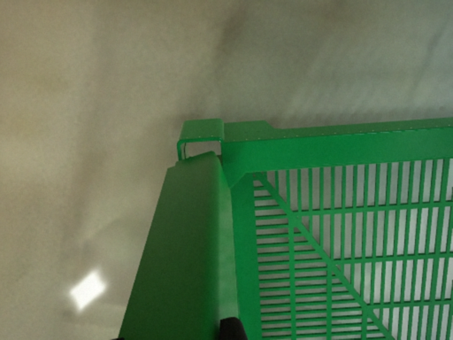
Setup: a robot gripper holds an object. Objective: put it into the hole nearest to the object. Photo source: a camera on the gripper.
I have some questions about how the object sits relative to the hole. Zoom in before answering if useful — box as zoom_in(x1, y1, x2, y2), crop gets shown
zoom_in(120, 70, 290, 240)
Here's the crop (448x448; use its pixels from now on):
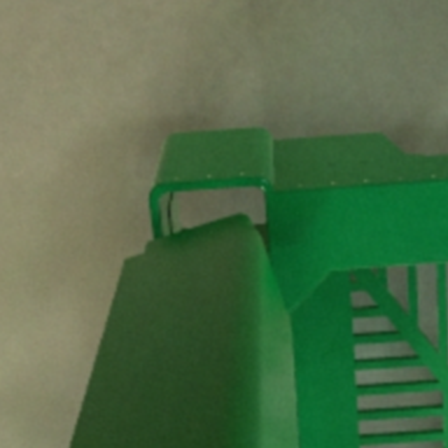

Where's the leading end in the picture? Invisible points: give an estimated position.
[214, 273]

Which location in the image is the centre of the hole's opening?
[215, 239]

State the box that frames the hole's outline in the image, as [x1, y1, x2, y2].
[157, 185, 272, 290]

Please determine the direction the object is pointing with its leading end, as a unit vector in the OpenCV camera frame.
[-0.01, -0.33, 0.95]

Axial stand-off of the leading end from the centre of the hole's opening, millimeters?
7.2 mm

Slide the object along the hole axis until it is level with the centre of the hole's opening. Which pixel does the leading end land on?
[216, 254]

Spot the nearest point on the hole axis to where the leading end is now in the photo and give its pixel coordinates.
[213, 257]

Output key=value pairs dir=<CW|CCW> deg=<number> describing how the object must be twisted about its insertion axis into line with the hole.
dir=CW deg=13.5

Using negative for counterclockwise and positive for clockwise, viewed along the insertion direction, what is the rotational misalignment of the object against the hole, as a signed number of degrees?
-13.5°

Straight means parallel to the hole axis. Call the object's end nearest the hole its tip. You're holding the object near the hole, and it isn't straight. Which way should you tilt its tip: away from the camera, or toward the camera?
toward

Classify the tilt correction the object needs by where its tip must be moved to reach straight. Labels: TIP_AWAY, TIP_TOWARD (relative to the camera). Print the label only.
TIP_TOWARD

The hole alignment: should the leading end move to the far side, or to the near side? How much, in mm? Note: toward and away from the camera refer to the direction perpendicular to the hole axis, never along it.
Near side, 2.6 mm
